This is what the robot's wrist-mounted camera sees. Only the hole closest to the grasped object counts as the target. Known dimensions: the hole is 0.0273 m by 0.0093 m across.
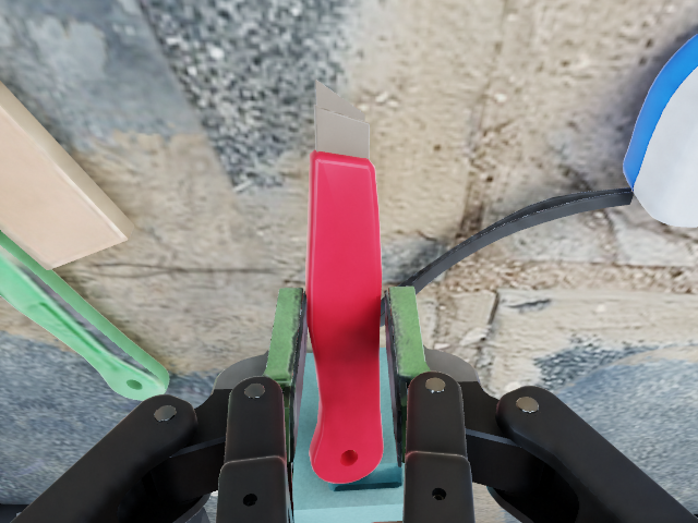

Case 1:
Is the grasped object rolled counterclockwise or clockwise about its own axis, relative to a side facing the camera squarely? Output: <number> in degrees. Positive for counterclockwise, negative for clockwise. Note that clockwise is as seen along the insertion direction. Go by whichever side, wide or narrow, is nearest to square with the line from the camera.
12
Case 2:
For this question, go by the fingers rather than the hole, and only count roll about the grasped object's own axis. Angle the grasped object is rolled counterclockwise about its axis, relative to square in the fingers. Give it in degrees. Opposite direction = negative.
13
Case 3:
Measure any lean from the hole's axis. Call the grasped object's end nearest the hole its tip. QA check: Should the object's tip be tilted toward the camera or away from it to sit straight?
The tip should be tilted 13° away from the camera.
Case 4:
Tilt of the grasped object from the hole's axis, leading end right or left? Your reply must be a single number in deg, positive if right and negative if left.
-7
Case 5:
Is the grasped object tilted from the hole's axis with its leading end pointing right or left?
Left
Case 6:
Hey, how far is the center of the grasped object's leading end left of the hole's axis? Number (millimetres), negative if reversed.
6.5
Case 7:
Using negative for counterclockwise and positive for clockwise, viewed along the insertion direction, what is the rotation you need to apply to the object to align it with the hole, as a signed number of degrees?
+13°
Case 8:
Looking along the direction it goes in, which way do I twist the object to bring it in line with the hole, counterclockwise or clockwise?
Twist it 13° clockwise.
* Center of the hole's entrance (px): (365, 477)
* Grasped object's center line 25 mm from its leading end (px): (345, 426)
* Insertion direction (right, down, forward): [0.10, 0.72, 0.68]
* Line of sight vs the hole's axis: 25°
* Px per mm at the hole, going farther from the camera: 2.7
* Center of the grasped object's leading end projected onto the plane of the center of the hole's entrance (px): (347, 479)
